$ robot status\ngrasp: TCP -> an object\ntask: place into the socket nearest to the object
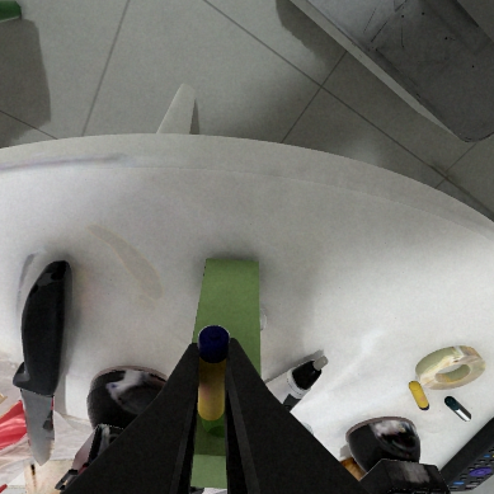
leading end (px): (211,408)
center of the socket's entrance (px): (221,416)
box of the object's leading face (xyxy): [197, 396, 224, 421]
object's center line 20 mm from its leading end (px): (212,376)
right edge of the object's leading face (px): (224,408)
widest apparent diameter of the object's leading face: 26 px
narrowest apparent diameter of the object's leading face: 25 px
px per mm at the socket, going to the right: 2.6
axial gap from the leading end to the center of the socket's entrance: 4 mm
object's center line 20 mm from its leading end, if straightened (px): (211,379)
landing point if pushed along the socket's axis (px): (211,414)

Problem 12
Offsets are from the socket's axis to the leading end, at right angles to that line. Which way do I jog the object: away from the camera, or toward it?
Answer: toward

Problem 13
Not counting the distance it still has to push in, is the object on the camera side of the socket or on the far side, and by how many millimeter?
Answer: On the far side, 1 mm.

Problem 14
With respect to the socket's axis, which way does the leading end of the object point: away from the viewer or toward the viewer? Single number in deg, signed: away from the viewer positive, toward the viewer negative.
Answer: -2.7

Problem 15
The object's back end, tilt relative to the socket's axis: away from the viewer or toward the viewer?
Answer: away
